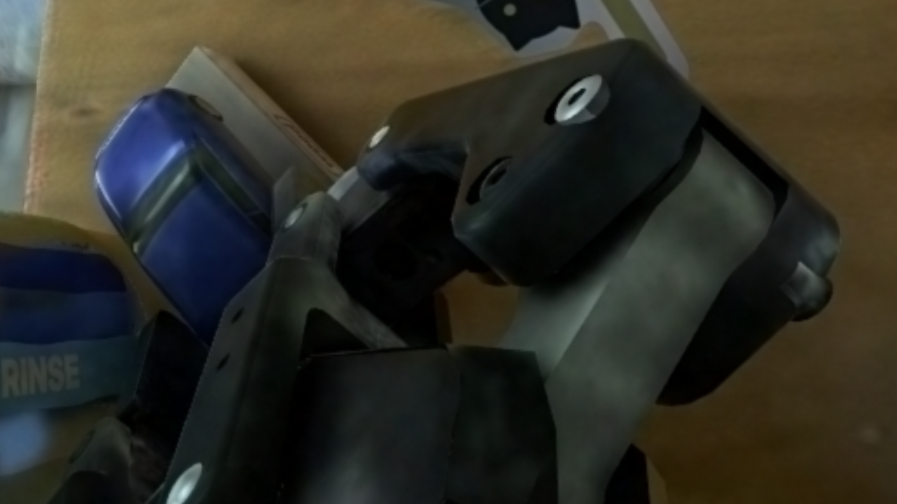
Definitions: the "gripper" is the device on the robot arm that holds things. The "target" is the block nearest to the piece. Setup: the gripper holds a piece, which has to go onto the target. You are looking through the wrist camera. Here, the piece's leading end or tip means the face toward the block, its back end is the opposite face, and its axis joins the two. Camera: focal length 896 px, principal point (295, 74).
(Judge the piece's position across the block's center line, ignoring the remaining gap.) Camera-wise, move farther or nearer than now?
Nearer

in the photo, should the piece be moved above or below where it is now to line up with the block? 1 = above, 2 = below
1

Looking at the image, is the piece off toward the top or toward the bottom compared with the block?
It's off toward the bottom of the image.

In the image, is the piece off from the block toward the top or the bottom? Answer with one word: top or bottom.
bottom
